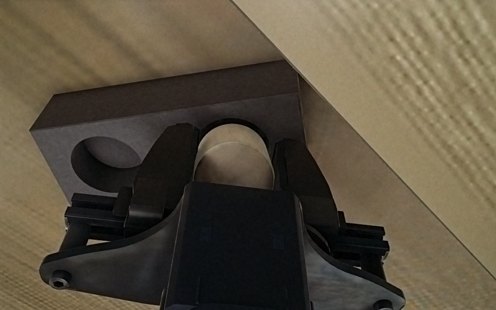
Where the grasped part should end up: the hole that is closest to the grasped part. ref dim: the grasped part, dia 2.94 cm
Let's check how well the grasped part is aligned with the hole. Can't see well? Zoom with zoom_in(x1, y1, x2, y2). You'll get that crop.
zoom_in(140, 40, 350, 250)
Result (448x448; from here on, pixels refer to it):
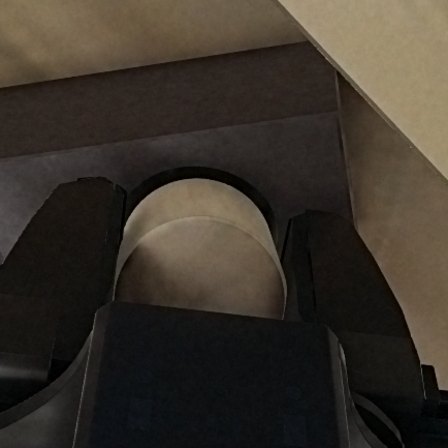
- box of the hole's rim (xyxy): [117, 166, 277, 295]

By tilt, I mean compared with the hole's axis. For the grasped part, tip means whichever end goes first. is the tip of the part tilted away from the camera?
yes

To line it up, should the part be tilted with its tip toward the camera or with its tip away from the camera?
Tilt it 22° with its tip toward the camera.

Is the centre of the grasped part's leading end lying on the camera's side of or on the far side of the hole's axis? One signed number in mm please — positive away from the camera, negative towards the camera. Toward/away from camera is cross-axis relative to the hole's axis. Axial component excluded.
-1.7

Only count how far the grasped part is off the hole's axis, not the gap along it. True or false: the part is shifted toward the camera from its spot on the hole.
True

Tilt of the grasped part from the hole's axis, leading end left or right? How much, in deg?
3° left

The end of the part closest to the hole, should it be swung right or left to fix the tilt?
It should be swung right.
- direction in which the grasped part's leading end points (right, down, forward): [-0.05, -0.27, 0.96]
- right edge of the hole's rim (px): (277, 242)
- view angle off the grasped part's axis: 16°
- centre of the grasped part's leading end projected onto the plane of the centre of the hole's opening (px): (199, 227)
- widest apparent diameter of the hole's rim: 161 px
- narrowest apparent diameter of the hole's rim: 129 px
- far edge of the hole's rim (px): (191, 295)
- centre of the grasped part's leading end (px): (196, 252)
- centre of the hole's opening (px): (197, 234)
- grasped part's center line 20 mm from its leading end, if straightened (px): (189, 322)
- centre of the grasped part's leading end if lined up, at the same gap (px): (194, 259)
